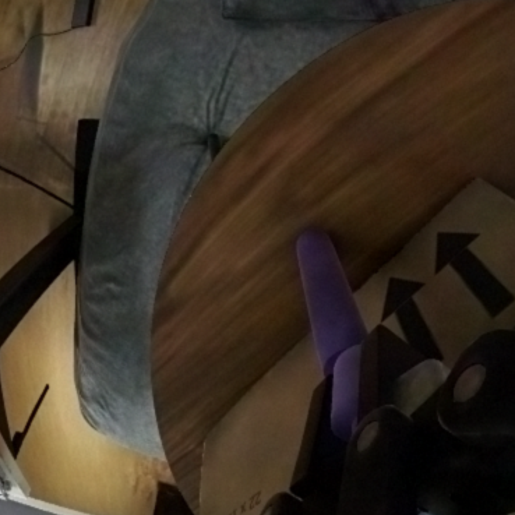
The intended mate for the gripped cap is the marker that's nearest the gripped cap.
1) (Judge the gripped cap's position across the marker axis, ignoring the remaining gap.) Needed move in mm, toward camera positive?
-5.9 mm
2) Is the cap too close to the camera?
Yes.
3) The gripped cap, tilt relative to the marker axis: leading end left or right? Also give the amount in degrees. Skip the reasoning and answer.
right, 6 deg
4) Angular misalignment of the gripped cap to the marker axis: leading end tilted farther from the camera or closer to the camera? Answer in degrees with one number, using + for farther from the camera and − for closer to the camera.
6
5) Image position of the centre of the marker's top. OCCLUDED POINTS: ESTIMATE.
(350, 369)
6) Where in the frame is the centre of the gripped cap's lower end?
(364, 367)
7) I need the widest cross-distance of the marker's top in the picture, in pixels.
55 px
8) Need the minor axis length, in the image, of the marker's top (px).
40 px
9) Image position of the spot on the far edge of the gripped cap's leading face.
(369, 390)
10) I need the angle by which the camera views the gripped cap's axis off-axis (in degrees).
37 deg
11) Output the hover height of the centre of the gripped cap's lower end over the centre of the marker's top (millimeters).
7.4 mm
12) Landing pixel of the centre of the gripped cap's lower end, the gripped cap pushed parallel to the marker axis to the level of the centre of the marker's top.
(358, 350)
